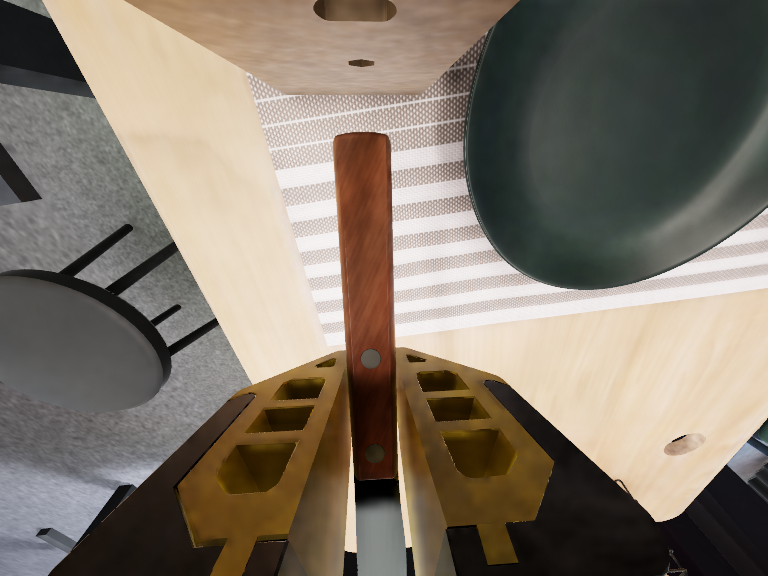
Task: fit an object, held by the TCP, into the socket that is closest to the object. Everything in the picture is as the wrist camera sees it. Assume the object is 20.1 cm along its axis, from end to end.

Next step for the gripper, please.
Swing the object's tail end 27 degrees farther from the camera, pivoting on its leading end. Move the object 8.7 mm closer to the camera. Then slide it straight in.
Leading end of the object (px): (361, 135)
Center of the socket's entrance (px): (355, 11)
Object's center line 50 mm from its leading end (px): (369, 310)
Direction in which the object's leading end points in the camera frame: [-0.04, -1.00, -0.03]
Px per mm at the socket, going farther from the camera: 2.1
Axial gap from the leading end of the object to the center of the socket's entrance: 22.8 mm
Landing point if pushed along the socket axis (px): (357, 27)
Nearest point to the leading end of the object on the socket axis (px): (360, 134)
